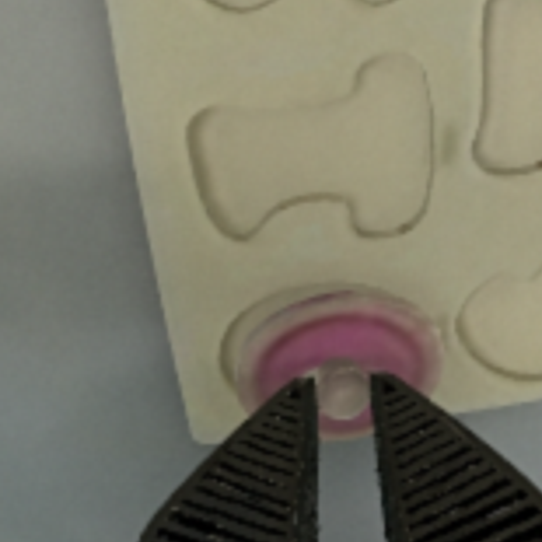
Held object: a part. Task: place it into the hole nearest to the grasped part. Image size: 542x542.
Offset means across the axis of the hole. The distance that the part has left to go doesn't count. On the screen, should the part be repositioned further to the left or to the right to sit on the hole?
It should be repositioned further to the left.

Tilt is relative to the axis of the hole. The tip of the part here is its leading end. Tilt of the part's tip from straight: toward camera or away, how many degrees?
Away, 3°

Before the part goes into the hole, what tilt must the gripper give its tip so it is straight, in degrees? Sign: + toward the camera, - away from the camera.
+3°

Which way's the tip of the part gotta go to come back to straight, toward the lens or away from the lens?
Toward
